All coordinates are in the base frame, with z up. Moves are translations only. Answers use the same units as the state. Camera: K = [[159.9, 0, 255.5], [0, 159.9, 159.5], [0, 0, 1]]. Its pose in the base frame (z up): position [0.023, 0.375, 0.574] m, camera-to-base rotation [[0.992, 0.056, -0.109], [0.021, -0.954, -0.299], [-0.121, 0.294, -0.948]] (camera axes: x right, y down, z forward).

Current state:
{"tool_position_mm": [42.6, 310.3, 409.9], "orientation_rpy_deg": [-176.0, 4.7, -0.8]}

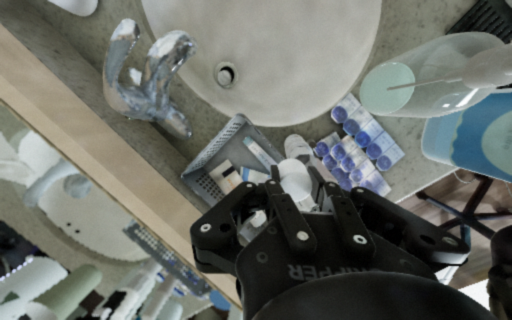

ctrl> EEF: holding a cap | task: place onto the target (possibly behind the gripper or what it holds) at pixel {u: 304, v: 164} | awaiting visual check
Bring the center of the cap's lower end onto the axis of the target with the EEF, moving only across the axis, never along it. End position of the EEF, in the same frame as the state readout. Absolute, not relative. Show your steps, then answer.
Now at [42.6, 310.3, 409.9]
Move by [15.2, 8.6, 0.0]
x: 42.6 + 15.2 = 57.8
y: 310.3 + 8.6 = 318.9
z: 409.9 + 0.0 = 409.9
Answer: [57.8, 318.9, 409.9]
